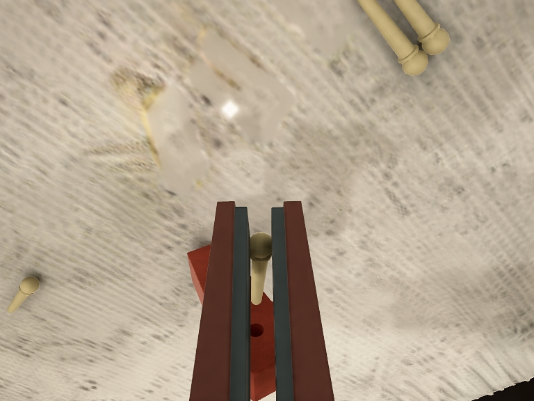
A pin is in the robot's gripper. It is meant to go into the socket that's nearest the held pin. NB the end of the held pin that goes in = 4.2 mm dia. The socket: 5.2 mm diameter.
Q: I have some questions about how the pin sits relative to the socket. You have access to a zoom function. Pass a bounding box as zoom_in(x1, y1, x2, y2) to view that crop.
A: zoom_in(160, 230, 320, 390)
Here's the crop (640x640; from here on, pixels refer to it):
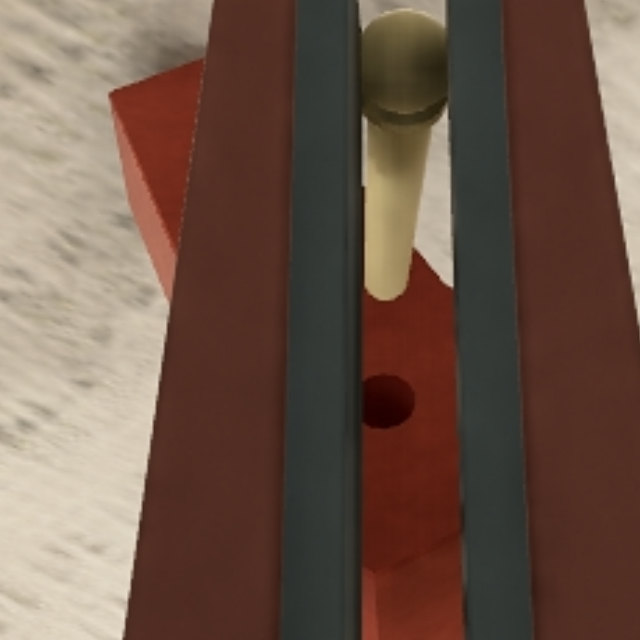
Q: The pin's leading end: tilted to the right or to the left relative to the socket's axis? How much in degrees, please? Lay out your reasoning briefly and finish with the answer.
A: Leading end at (384, 288)
30 mm back along its center line: (407, 29)
If it were straight, that would be at (371, 7)
The difference has a component of 34.8 px to the right
At about 14.51 px/mm, that's 34.8 / 14.51 = 2.4 mm
Its tail end leans asin(2.4 / 30) = 5° that way, so its leading end points to the left
Answer: 5° left
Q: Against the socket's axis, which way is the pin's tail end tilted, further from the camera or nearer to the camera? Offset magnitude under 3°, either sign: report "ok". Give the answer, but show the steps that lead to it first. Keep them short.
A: If it were straight, the pin would be seen about 39° from end-on
It's seen about 35° from end-on
Its tail end leans 39 - 35 = 4° nearer to the camera, so its leading end points further from the camera
Answer: nearer
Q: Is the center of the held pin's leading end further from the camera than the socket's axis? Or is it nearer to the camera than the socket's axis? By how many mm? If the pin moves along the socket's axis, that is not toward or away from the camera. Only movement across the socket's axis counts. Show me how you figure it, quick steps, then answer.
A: Leading end at (384, 288), socket at (383, 401)
Gap along the axis ≈ 7.1 mm
Pushed straight in, it lands at (387, 343)
Its miss has a component of 57.0 px further from the camera
Scale that way ≈ 10.27 px/mm
Offset = 57.0 / 10.27 = 5.6 mm
Answer: 5.6 mm further
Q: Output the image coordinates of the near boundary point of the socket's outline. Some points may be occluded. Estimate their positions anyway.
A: (385, 429)
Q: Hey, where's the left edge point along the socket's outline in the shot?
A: (351, 403)
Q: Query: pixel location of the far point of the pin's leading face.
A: (384, 269)
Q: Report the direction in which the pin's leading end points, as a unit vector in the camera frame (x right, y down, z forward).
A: [-0.07, 0.76, 0.65]
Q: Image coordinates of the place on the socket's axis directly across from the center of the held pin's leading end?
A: (380, 345)
